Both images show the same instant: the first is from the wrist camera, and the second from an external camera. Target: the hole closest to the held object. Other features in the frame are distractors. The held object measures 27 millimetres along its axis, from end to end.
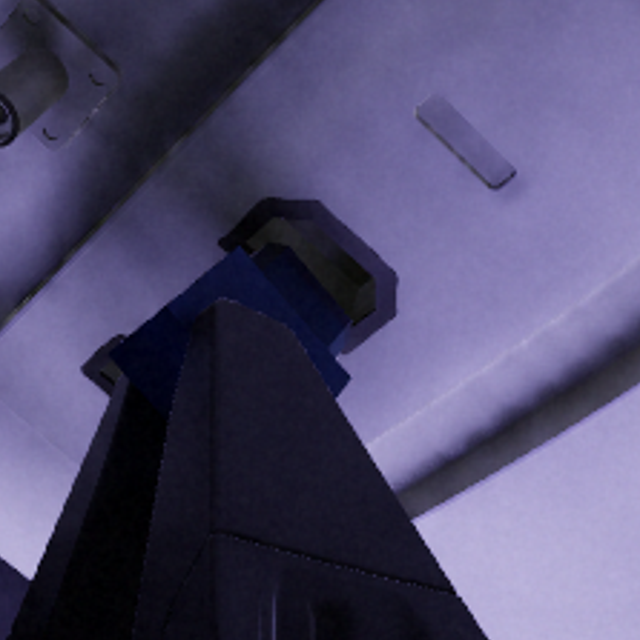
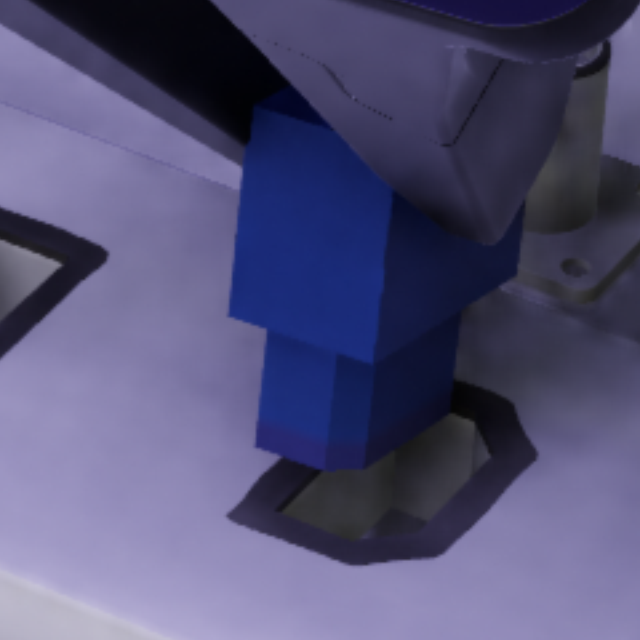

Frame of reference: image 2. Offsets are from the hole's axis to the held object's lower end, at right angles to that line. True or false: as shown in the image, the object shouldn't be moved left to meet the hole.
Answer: True
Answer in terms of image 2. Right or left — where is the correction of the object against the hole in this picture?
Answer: Right
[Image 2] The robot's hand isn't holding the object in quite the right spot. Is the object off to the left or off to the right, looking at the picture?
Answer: It's off to the left.
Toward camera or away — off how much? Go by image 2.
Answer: 0.7 mm away from the camera.
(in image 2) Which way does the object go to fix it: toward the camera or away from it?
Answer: Toward the camera, 0.7 mm.
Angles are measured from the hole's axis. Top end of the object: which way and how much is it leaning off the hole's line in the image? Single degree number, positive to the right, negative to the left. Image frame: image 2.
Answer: 2°
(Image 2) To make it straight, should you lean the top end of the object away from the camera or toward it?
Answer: toward
